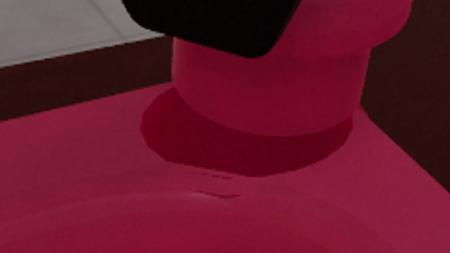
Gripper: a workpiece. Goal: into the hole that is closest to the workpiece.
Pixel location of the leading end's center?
(269, 80)

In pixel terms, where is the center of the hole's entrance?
(249, 120)

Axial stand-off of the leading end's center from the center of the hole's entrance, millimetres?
3 mm

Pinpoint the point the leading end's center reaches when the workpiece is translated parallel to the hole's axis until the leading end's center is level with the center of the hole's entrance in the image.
(270, 100)

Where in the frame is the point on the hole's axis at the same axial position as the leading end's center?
(248, 100)

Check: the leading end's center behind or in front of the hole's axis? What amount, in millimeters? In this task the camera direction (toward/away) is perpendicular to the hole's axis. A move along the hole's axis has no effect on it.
behind, 4 mm

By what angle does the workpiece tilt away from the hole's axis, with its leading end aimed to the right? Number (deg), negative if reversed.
-7

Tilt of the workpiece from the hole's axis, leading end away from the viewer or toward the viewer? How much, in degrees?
away, 5°

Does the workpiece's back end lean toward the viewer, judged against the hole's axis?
yes
